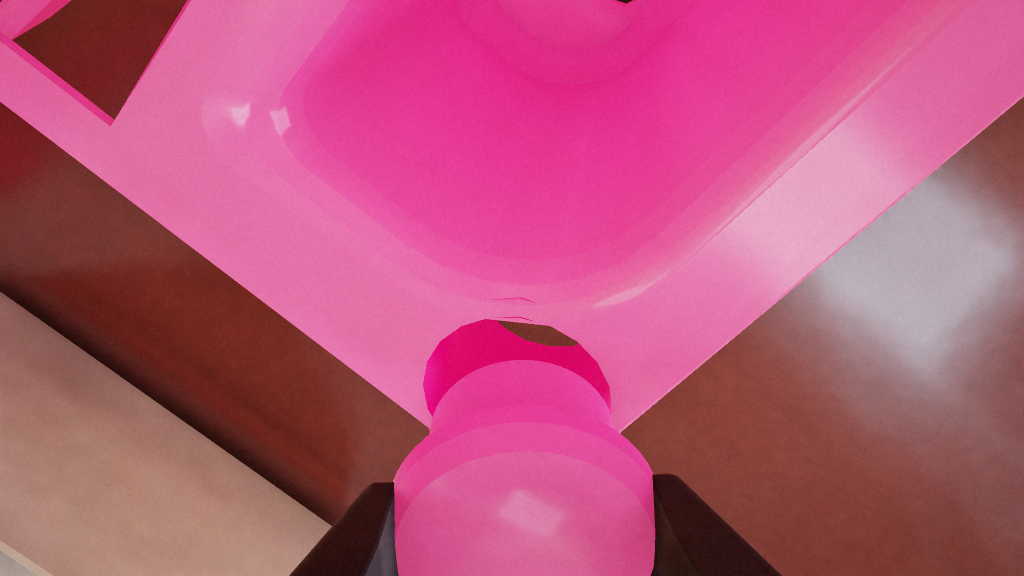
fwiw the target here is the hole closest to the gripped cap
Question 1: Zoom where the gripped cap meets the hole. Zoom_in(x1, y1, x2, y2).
zoom_in(360, 146, 790, 576)
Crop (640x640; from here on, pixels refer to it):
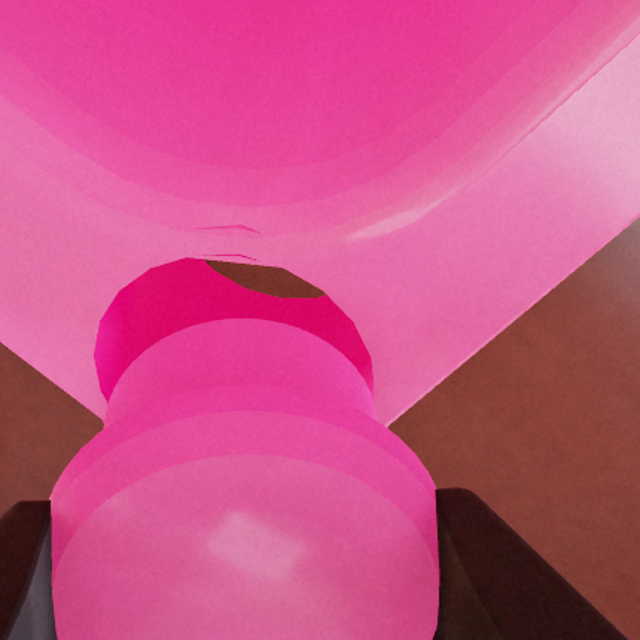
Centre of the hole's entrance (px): [232, 373]
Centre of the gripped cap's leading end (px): [240, 432]
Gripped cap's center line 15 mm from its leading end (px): [244, 559]
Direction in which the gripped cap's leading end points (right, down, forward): [-0.01, -0.49, 0.87]
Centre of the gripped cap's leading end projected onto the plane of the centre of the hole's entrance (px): [256, 377]
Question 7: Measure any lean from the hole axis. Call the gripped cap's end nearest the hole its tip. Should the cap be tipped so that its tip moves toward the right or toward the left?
Its tip should move toward the right.
